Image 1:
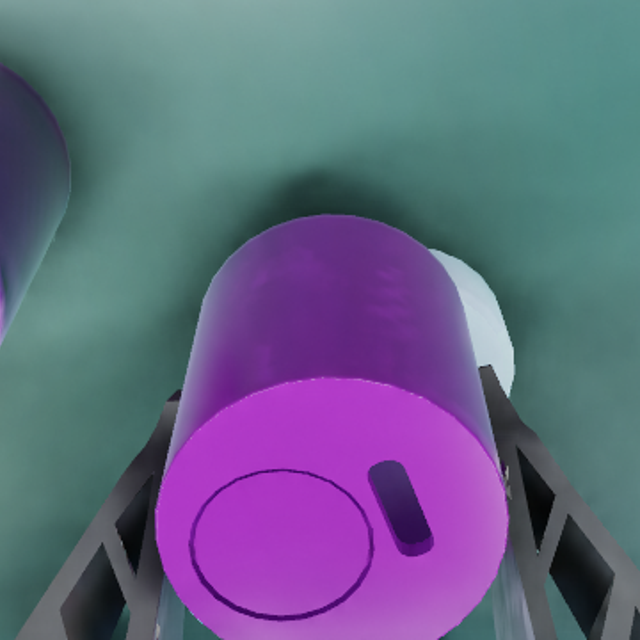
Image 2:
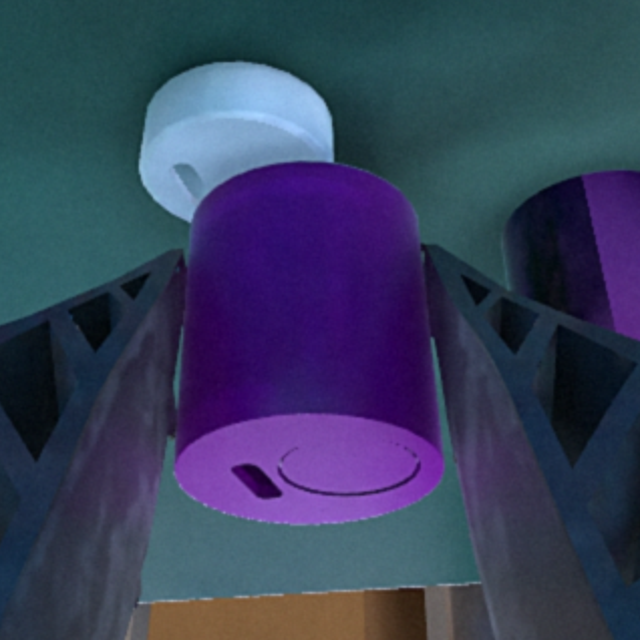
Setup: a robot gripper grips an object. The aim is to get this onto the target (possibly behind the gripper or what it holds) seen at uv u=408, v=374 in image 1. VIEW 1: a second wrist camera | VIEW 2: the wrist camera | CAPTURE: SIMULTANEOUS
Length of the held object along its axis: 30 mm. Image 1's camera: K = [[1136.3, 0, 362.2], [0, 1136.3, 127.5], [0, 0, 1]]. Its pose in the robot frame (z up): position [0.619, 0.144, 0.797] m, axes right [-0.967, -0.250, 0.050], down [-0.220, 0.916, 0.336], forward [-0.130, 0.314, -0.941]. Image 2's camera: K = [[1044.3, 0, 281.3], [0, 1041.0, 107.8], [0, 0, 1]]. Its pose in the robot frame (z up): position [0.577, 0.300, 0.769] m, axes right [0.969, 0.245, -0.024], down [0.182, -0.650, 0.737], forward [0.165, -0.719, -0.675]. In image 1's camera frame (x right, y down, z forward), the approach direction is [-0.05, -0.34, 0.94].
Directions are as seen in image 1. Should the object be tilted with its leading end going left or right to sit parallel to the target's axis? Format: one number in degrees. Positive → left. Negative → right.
1

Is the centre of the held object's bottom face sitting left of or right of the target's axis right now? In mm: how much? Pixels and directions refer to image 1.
Left, 7 mm

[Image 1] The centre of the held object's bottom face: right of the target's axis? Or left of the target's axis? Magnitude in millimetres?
Left, 7 mm

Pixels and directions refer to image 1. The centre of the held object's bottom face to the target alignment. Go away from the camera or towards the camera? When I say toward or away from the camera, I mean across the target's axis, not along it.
Away

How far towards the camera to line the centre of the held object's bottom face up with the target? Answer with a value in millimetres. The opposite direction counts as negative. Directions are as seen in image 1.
-7
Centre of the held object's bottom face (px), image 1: [332, 335]
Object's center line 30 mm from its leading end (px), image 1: [332, 530]
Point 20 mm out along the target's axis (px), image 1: [427, 493]
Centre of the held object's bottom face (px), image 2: [304, 231]
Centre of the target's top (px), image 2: [236, 176]
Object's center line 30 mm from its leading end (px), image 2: [309, 474]
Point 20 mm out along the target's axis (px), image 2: [226, 325]
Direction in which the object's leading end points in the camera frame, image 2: [0.00, -0.74, 0.67]
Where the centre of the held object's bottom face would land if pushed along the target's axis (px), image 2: [304, 211]
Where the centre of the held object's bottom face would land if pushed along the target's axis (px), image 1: [331, 321]
